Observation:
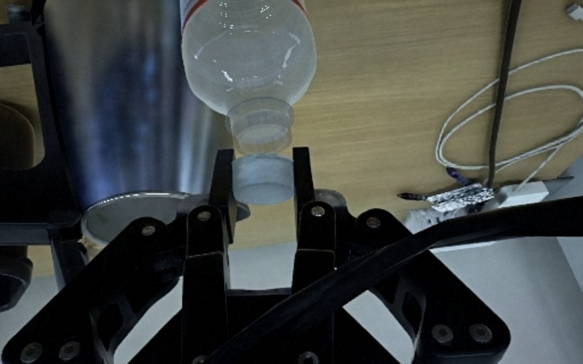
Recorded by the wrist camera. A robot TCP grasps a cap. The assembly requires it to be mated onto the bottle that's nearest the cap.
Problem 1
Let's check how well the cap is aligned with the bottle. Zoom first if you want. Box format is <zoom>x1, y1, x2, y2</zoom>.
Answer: <zoom>220, 80, 350, 210</zoom>
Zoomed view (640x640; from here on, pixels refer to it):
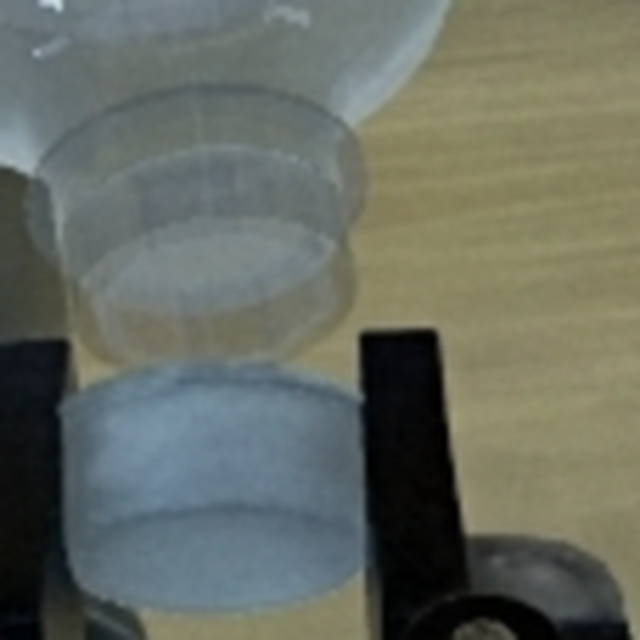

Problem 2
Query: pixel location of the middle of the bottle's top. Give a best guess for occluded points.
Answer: (215, 305)

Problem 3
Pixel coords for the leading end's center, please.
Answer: (214, 433)

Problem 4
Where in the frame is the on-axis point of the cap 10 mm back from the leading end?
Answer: (217, 541)

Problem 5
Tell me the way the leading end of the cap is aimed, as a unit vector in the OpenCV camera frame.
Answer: [-0.05, -0.92, 0.38]

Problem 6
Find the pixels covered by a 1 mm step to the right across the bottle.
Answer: 11.5

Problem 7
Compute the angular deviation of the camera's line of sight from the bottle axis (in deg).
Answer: 56

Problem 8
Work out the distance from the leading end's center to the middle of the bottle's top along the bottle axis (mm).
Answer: 11.4

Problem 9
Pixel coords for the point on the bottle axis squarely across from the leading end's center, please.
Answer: (232, 416)

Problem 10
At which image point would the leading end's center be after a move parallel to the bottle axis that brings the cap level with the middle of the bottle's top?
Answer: (197, 322)

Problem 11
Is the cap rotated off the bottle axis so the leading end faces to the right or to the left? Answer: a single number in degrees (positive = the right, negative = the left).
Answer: 6

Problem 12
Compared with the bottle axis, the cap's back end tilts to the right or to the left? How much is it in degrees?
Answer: 6° left

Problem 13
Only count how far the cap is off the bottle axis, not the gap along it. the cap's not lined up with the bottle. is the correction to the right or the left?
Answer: to the right

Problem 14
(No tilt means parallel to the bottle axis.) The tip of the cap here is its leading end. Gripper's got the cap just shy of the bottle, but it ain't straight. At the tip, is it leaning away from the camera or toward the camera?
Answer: Toward

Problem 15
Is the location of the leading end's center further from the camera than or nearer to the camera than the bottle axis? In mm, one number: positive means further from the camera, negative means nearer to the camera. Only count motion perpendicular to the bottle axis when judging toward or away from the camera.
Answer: 2.2

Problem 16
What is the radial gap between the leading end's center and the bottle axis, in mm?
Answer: 2.9
